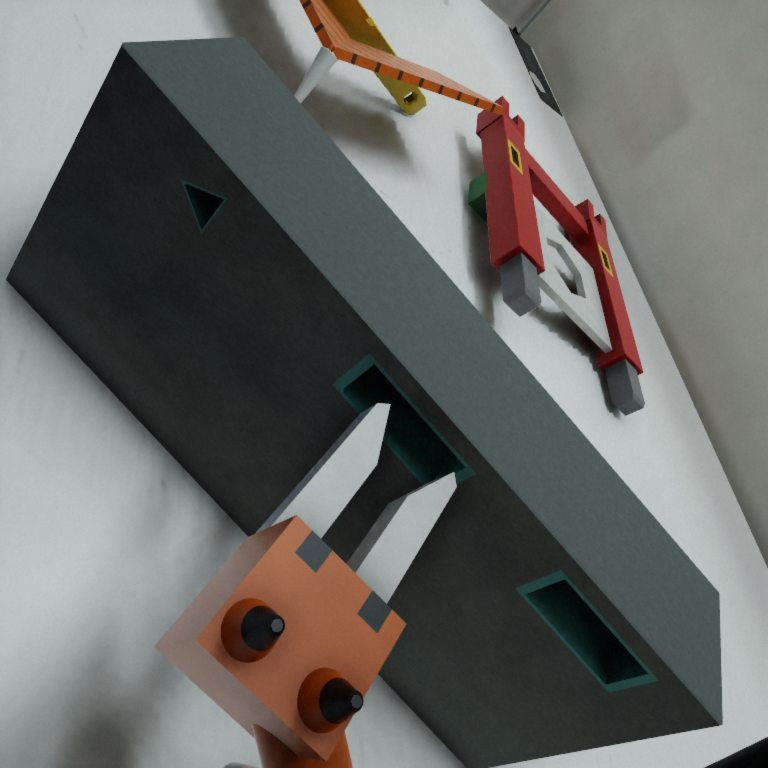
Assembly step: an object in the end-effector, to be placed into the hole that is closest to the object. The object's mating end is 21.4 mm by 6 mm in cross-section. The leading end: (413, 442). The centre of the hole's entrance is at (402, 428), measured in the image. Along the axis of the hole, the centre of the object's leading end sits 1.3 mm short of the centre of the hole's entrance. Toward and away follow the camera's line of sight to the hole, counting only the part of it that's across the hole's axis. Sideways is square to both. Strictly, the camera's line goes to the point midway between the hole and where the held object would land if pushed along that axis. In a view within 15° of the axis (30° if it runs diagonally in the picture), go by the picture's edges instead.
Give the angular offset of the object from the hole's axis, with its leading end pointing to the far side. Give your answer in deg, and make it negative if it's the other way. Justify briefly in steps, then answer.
If it were straight, the object would be seen about 40° from end-on
It's seen about 54° from end-on
Its back end leans 54 - 40 = 14° to the far side, so its leading end points to the near side
Final answer: -14
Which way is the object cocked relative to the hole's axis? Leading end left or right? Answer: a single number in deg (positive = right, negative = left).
1
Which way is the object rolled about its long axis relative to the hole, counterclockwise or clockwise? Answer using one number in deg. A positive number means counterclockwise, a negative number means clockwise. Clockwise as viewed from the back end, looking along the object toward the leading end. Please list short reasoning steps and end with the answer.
Across its leading end, its midline runs from (376, 403) to (449, 481)
Matched to the hole, that would run from (375, 403) to (449, 481)
So it's rolled about 1° clockwise
Final answer: -1
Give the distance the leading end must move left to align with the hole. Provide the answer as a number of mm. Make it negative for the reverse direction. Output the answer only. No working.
3.1
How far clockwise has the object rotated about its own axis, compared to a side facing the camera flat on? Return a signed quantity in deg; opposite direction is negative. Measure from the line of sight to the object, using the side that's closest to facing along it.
17
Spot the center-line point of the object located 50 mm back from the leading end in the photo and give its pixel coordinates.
(236, 686)
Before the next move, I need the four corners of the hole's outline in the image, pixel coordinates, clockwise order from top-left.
(341, 390), (374, 364), (465, 467), (429, 488)
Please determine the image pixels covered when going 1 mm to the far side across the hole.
4.2
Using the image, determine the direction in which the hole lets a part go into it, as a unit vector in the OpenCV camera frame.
[0.40, -0.46, 0.80]
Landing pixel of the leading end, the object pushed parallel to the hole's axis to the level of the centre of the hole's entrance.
(415, 439)
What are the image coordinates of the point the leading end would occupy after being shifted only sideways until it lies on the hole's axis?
(400, 431)
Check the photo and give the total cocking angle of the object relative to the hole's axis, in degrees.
14°
